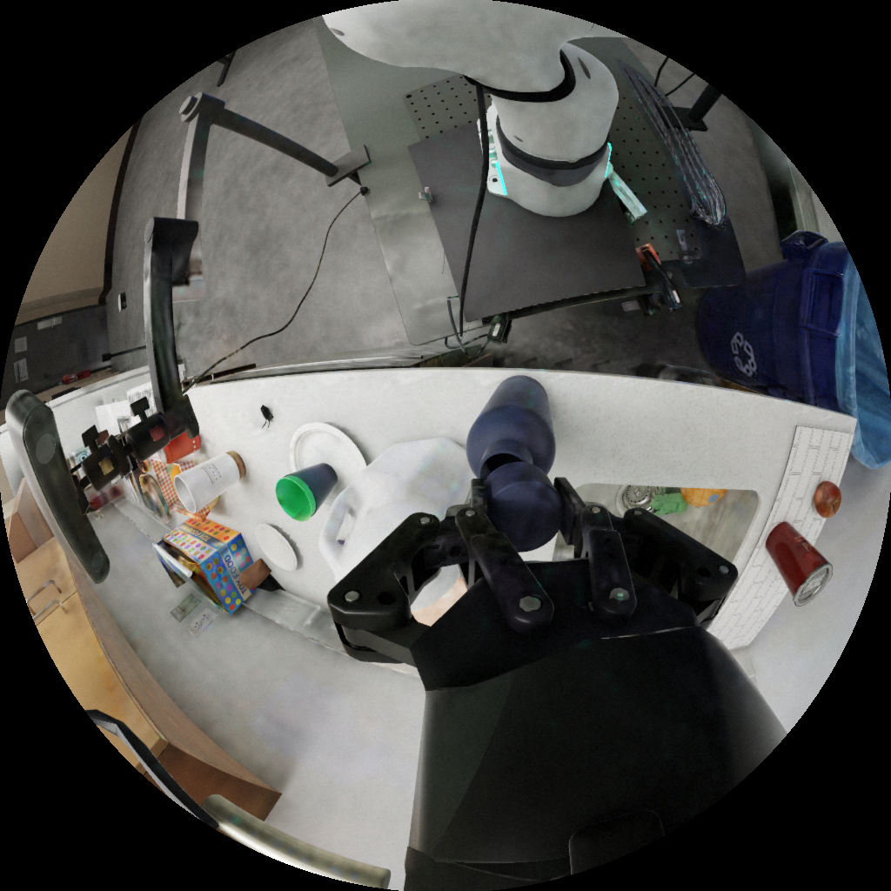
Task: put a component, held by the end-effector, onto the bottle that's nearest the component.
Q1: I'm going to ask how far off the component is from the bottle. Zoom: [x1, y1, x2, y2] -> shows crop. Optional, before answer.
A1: [440, 410, 590, 560]
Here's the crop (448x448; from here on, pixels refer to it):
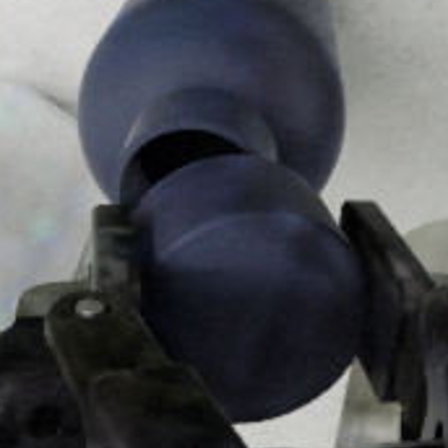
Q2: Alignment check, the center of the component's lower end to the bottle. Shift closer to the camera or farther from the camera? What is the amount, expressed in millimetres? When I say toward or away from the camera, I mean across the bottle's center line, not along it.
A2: farther, 1.8 mm
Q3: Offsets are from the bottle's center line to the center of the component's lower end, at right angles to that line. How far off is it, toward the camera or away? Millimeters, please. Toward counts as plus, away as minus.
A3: +1.8 mm
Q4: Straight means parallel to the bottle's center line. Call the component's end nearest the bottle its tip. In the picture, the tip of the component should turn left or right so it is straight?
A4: right
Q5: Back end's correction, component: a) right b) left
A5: b
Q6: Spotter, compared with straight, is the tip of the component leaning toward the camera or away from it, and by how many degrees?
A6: Away from the camera, 6°
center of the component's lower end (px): (227, 255)
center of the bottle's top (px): (192, 197)
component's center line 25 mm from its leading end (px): (249, 319)
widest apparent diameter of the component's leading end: 218 px
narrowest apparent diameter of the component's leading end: 191 px
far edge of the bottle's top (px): (178, 267)
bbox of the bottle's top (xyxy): [111, 120, 274, 268]
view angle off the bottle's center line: 27°
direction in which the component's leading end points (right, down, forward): [0.06, -0.29, 0.96]
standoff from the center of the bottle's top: 25.0 mm
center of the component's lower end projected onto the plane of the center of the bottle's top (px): (236, 198)
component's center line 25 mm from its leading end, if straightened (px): (215, 328)
